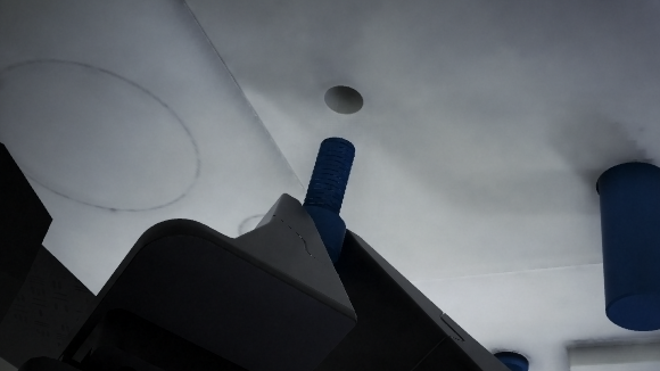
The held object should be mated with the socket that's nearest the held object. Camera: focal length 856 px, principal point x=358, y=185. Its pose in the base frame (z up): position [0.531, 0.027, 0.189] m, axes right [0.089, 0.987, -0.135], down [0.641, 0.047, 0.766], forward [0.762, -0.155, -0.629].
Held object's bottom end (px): x=338, y=147
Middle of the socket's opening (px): x=343, y=100
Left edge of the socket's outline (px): x=324, y=96
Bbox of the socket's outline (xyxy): [324, 86, 362, 114]
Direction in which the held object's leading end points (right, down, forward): [0.20, -0.81, 0.55]
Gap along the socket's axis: 10 mm
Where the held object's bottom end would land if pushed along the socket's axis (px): x=344, y=115
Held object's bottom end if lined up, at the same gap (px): x=336, y=133

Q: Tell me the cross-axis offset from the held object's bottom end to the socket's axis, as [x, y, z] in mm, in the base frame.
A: [-4.8, 0.2, 0.0]

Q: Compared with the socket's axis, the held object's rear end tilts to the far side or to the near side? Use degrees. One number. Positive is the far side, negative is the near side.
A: 6

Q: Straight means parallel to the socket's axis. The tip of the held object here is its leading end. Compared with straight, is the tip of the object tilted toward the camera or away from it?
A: The tip is tilted 6° toward the camera.

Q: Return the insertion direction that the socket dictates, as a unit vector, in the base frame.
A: [0.00, 0.00, -1.00]

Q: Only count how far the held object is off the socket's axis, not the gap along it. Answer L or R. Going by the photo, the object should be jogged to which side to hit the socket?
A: L

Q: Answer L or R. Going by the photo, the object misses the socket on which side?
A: R

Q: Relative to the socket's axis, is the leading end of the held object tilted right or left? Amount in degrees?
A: Right, 3°

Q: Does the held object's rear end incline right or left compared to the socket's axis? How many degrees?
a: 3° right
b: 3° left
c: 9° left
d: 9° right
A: b

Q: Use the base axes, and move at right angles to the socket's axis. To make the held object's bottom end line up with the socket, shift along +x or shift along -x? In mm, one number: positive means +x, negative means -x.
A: -5

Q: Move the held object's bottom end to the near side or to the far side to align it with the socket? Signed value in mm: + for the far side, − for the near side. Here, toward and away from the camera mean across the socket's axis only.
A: -5

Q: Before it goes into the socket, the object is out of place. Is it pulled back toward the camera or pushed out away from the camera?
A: Pushed out
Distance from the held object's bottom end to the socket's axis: 5 mm
